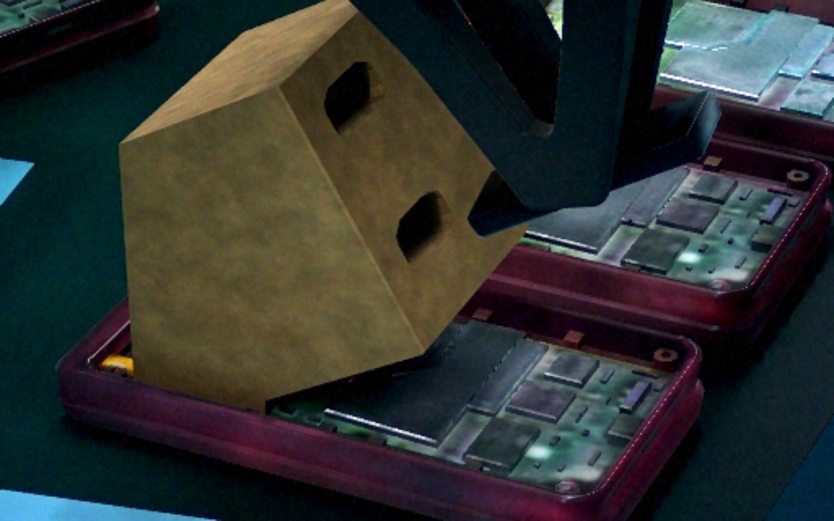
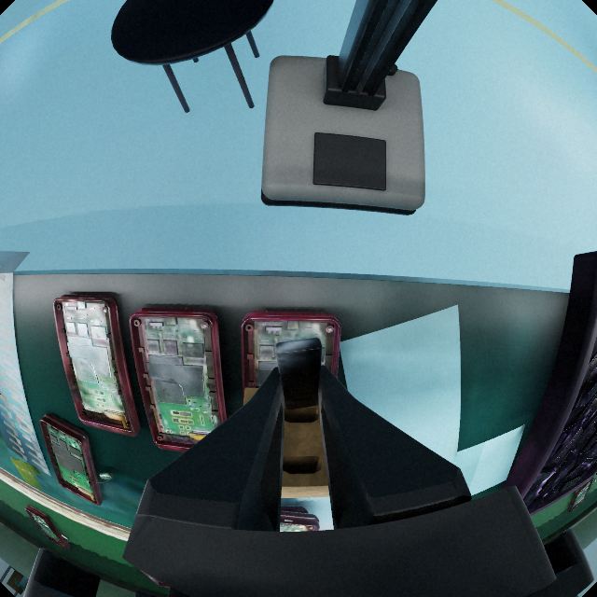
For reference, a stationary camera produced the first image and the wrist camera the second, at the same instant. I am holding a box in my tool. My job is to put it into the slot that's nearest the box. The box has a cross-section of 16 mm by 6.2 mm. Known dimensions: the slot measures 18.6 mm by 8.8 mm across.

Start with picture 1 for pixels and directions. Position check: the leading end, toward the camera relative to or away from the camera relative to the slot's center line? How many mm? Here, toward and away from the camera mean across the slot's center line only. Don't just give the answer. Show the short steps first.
Picture 1: leading end at (482, 206), slot at (424, 226)
Picture 2: leading end at (301, 404), slot at (300, 415)
Let g be the gap along the axis, d the offset away from picture 1's camera, and s the offset downward in picture 1
s ≈ -0.3 mm
In picture 1 it looks 10.7 mm out along the axis: 0.82 g + 0.57 d = 10.7
In picture 2 it looks 0.2 mm across the axis (right is positive): -0.98 d + 0.2 s = 0.2
Solving: g = 13.2 mm, d = -0.3 mm
=> Toward, 0.3 mm

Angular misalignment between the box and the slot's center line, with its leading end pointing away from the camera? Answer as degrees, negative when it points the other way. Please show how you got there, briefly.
If it were straight, the box would be seen about 56° from end-on
It's seen about 60° from end-on
Its rear end leans 60 - 56 = 4° away from the camera, so its leading end points toward the camera
=> -4

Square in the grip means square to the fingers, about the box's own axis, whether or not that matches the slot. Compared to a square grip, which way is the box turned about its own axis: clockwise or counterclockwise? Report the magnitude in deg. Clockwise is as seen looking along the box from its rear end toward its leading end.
Counterclockwise, 7°

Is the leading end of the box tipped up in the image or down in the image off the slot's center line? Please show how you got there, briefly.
Leading end at (482, 206)
30 mm back along its center line: (627, 152)
If it were straight, that would be at (624, 160)
The difference has a component of 6.7 px up in the image
At about 5.96 px/mm, that's 6.7 / 5.96 = 1.1 mm
Its rear end leans asin(1.1 / 30) = 2° that way, so its leading end points down in the image
=> Down

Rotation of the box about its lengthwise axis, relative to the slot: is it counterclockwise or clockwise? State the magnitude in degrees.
Counterclockwise, 7°

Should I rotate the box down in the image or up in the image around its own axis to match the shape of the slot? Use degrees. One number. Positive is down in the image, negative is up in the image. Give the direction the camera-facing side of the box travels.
-7
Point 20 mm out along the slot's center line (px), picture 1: (515, 197)
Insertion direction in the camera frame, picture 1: [-0.78, 0.25, 0.58]
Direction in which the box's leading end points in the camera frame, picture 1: [-0.80, 0.29, 0.52]
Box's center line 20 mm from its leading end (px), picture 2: (300, 382)
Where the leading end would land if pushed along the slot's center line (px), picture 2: (300, 415)
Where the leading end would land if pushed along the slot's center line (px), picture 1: (423, 225)

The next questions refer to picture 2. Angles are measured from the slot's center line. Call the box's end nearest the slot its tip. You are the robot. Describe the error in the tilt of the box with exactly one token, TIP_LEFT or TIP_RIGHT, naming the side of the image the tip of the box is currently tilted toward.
TIP_RIGHT

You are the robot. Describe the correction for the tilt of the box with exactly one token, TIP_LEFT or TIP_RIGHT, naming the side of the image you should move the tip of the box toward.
TIP_LEFT
